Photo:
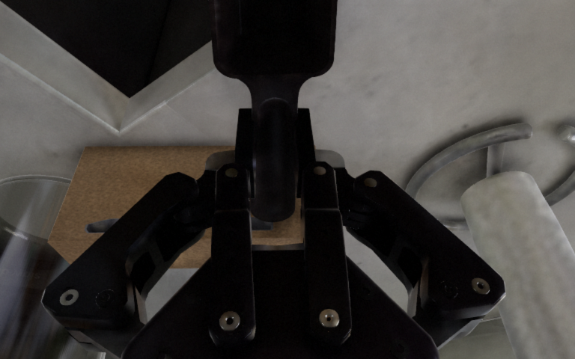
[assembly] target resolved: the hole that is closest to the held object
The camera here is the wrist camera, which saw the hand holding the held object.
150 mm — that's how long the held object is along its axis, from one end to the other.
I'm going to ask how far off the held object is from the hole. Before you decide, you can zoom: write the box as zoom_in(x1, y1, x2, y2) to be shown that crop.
zoom_in(190, 100, 360, 270)
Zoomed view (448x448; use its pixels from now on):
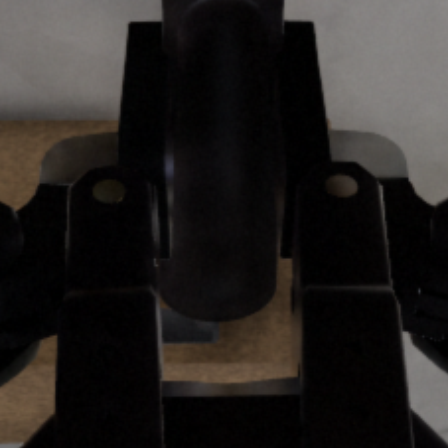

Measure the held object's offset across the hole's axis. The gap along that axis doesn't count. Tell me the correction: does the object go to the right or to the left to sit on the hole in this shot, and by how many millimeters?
To the left, 15.1 millimeters

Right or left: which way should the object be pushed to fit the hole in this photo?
It should be pushed to the left.

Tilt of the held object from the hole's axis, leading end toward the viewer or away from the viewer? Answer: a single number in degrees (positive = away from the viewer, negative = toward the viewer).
-8

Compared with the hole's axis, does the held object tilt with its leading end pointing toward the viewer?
yes
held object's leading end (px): (217, 318)
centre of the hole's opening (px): (149, 325)
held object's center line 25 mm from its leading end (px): (216, 240)
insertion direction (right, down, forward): [-0.02, 0.60, 0.80]
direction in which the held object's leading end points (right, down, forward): [-0.02, 0.71, 0.70]
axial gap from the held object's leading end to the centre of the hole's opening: 0.22 cm
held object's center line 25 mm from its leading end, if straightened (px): (216, 253)
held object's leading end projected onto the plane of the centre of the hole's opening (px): (217, 323)
